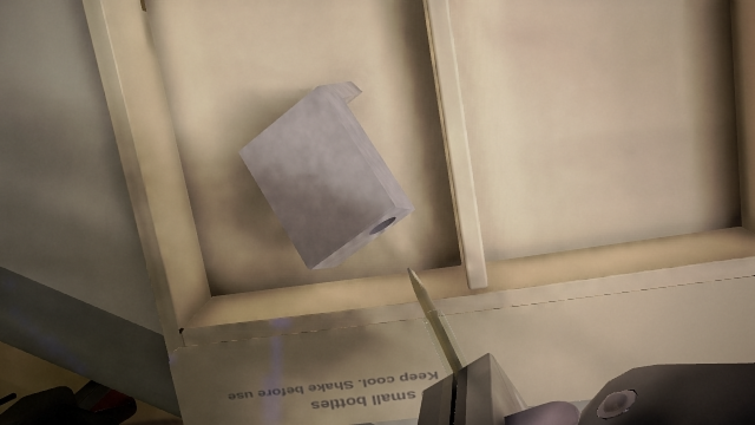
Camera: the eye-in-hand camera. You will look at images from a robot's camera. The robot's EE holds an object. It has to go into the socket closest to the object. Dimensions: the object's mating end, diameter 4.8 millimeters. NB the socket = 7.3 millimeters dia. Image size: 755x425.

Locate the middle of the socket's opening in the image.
(382,225)
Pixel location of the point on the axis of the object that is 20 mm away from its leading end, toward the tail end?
(445,342)
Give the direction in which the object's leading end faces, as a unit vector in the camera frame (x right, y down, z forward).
[-0.33, -0.70, 0.64]
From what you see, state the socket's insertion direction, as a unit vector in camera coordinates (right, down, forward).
[-0.52, -0.82, 0.23]
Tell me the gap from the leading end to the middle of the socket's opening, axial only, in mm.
12.0 mm
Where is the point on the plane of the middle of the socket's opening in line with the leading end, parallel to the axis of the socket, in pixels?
(382,225)
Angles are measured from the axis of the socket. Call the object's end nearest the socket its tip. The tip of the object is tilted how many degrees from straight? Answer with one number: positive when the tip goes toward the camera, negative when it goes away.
-26.9°
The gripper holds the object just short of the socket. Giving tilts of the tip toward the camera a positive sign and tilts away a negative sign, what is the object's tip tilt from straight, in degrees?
-26.9°
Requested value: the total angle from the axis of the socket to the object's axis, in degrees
27.5°
